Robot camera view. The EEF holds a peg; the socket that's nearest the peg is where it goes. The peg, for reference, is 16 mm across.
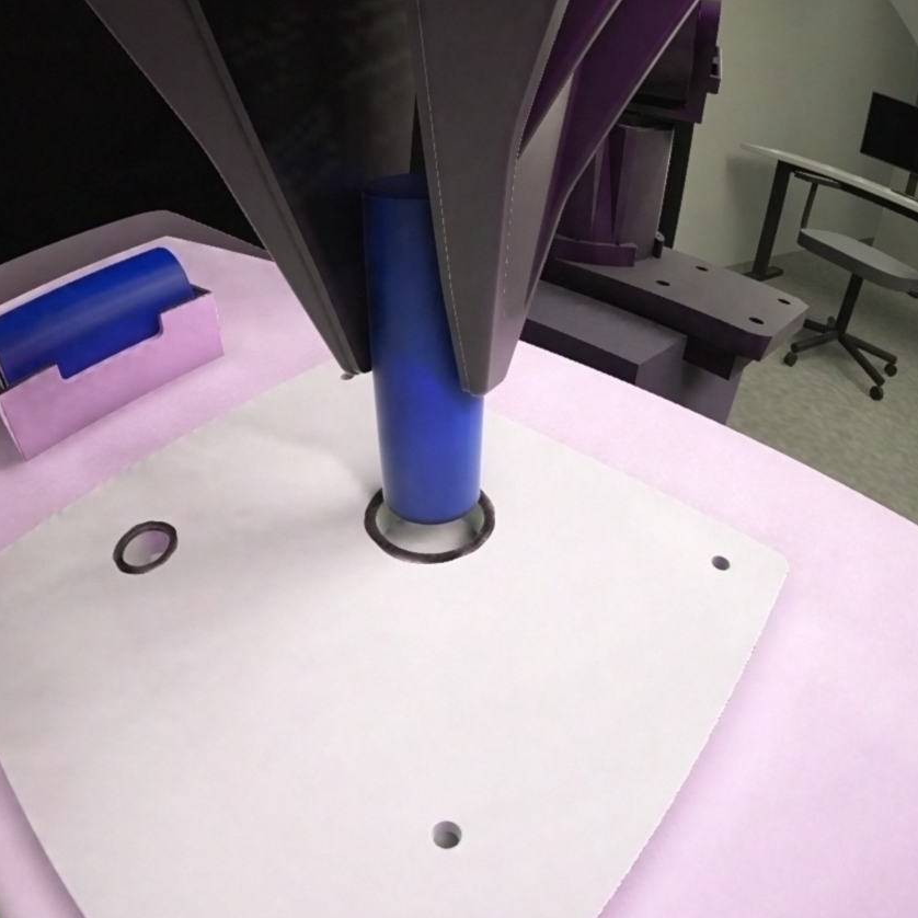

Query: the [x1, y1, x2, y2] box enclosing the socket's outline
[375, 479, 483, 553]
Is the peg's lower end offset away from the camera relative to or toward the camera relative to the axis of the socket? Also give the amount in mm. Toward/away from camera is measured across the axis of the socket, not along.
Away, 2.1 mm
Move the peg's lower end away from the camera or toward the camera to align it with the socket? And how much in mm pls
Toward, 2.1 mm
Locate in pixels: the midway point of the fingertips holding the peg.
[428, 378]
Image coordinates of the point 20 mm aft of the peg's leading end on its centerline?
[429, 389]
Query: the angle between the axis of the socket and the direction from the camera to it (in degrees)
48 degrees
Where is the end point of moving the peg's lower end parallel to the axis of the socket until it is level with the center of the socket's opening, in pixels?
[431, 505]
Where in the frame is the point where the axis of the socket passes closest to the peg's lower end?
[429, 501]
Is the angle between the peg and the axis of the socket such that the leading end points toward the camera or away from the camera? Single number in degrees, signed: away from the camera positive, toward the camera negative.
1
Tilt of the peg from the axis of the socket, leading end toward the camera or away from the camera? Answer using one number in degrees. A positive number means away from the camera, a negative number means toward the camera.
1
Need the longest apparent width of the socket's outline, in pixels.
109 px
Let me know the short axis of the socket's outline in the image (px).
73 px
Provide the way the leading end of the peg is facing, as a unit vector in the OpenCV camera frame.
[-0.04, 0.72, 0.70]
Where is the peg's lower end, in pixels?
[431, 493]
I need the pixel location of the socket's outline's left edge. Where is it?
[375, 515]
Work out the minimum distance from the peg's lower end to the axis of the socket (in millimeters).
2.1 mm
